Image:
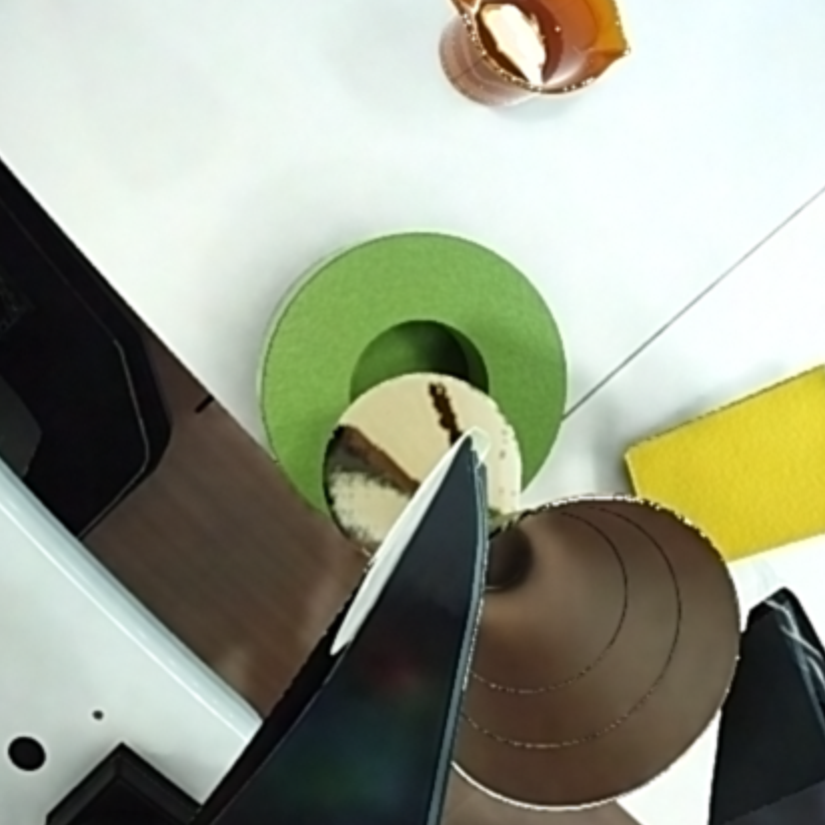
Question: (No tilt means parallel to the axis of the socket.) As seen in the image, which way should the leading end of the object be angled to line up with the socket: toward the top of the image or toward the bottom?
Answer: top
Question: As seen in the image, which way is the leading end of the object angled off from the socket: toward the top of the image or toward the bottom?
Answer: bottom
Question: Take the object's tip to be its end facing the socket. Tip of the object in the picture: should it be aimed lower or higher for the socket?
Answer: higher
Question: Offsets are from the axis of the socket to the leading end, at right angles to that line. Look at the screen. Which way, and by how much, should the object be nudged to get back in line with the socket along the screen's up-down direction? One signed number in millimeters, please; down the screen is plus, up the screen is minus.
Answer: -5.1 mm
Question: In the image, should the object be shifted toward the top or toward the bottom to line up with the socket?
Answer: Toward the top
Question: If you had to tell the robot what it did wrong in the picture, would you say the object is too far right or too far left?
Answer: I'd say it's too far left.
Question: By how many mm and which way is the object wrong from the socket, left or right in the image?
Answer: 22.6 mm left
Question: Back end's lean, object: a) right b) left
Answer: b
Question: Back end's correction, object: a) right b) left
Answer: a
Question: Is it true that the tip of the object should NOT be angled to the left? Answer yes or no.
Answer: no
